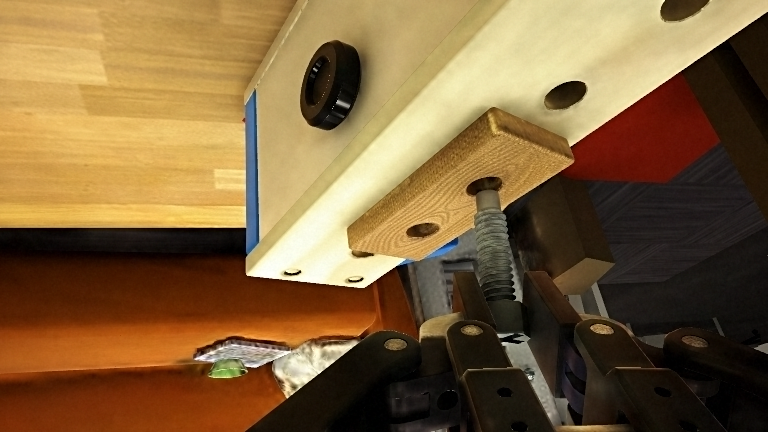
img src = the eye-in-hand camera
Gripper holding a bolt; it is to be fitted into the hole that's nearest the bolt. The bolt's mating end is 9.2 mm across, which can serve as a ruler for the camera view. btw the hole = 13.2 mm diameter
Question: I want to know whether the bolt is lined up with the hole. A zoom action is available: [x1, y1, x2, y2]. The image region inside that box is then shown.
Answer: [430, 150, 560, 280]
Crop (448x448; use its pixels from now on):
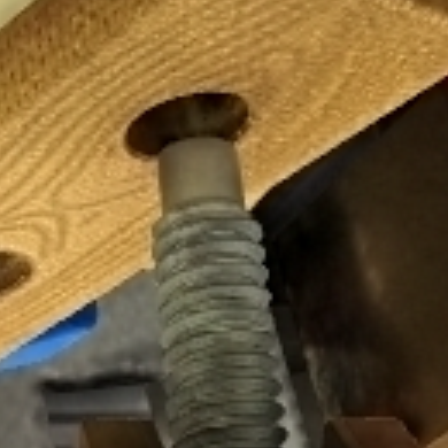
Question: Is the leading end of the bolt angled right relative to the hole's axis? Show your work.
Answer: Leading end at (197, 153)
30 mm back along its center line: (226, 424)
If it were straight, that would be at (269, 419)
The difference has a component of 43.2 px left
At about 10.57 px/mm, that's 43.2 / 10.57 = 4.1 mm
Its tail end leans asin(4.1 / 30) = 8° that way, so its leading end points right
=> Yes
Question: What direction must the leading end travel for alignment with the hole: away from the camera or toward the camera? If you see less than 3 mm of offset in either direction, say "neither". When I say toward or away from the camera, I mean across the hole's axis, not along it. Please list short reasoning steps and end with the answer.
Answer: Leading end at (197, 153), hole at (188, 128)
Gap along the axis ≈ 3.7 mm
Pushed straight in, it lands at (189, 124)
Its miss has a component of 3.6 px toward the camera
Scale that way ≈ 4.59 px/mm
Offset = 3.6 / 4.59 = 0.8 mm
=> neither
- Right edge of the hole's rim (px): (250, 111)
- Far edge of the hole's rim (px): (196, 156)
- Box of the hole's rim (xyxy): [126, 94, 250, 160]
